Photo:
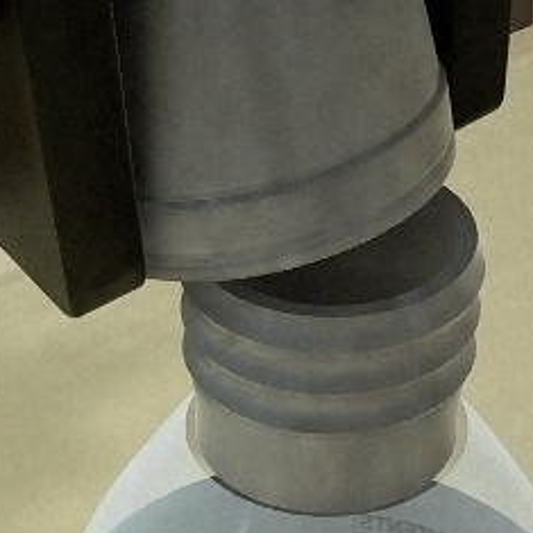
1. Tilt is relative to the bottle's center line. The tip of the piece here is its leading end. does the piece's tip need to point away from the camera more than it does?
yes
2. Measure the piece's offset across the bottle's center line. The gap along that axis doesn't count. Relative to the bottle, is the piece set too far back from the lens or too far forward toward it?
Too far back from the lens, 1.4 mm.
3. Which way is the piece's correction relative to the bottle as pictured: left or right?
Right
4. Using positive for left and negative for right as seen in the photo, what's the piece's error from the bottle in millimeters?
+5.8 mm
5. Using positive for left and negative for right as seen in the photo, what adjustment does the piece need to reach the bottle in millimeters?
-5.8 mm
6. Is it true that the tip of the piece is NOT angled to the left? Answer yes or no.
yes
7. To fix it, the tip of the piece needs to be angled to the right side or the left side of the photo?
It needs to be angled to the left side.
